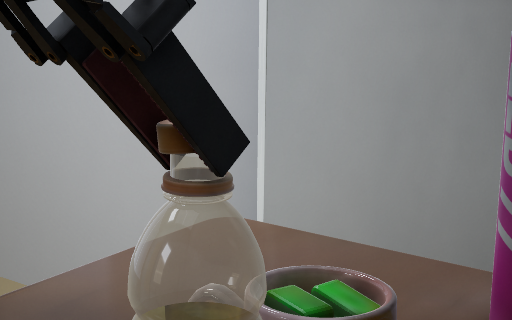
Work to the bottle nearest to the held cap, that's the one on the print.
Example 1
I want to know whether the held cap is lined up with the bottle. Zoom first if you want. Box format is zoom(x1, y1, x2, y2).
zoom(90, 90, 250, 250)
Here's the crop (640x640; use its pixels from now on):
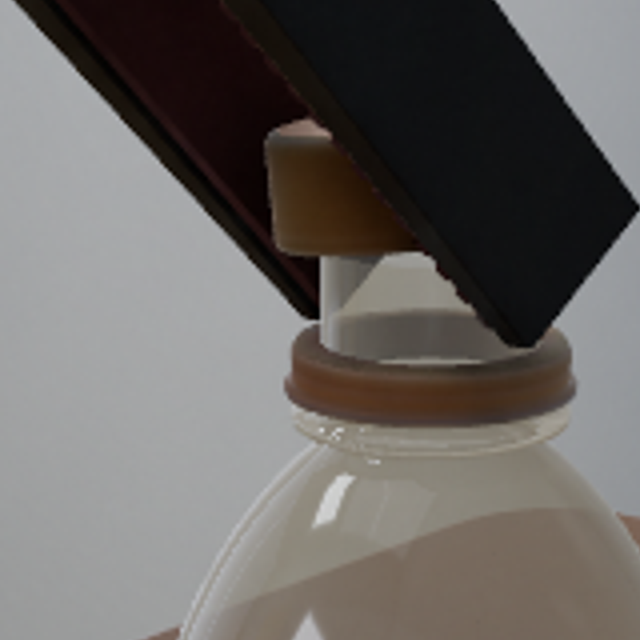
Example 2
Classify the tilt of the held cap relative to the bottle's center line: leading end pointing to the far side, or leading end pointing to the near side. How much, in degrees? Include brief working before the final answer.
If it were straight, the held cap would be seen about 79° from end-on
It's seen about 81° from end-on
Its rear end leans 81 - 79 = 2° to the far side, so its leading end points to the near side
Final answer: Near side, 2 degrees
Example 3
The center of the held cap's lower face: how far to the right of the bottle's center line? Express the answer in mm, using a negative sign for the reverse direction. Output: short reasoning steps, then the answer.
Leading end at (412, 231), bottle at (431, 338)
Gap along the axis ≈ 12.3 mm
Pushed straight on, it lands at (411, 332)
Its miss has a component of 19.8 px left
Scale that way ≈ 8.41 px/mm
Offset = 19.8 / 8.41 = 2.4 mm
Final answer: -2.4
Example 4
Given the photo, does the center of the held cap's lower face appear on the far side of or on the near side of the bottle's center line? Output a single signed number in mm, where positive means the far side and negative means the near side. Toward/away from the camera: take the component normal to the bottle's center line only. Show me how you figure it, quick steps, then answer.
Leading end at (412, 231), bottle at (431, 338)
Gap along the axis ≈ 12.3 mm
Pushed straight on, it lands at (411, 332)
Its miss has a component of 6.6 px to the far side
Scale that way ≈ 1.92 px/mm
Offset = 6.6 / 1.92 = 3.4 mm
Final answer: 3.4
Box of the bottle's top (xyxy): [292, 308, 570, 372]
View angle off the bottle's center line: 77 degrees
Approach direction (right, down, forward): [-0.02, 0.98, 0.21]
